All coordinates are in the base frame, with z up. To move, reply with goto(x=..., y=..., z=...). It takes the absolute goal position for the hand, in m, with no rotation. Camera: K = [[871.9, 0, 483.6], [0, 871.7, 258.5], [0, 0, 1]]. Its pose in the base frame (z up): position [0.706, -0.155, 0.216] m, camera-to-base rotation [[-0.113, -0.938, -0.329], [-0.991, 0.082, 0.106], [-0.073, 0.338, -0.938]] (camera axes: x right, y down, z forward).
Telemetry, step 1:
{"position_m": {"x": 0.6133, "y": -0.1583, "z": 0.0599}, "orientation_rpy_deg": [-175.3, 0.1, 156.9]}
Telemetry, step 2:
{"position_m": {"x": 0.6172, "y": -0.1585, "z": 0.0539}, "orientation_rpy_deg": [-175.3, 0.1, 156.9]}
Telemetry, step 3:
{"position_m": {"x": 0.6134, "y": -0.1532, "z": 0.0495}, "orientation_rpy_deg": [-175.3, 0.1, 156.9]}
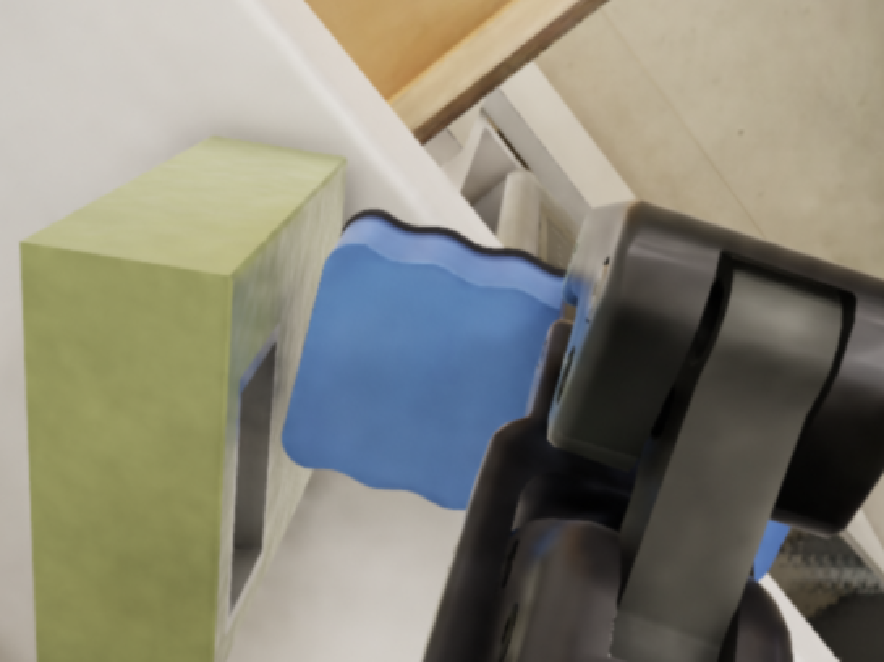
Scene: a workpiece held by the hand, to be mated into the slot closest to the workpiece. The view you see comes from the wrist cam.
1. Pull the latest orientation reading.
[-175.3, 0.1, 156.9]
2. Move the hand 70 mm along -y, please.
goto(x=0.6134, y=-0.2232, z=0.0495)
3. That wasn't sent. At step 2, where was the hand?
{"x": 0.6172, "y": -0.1585, "z": 0.0539}
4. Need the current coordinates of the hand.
{"x": 0.6134, "y": -0.1532, "z": 0.0495}
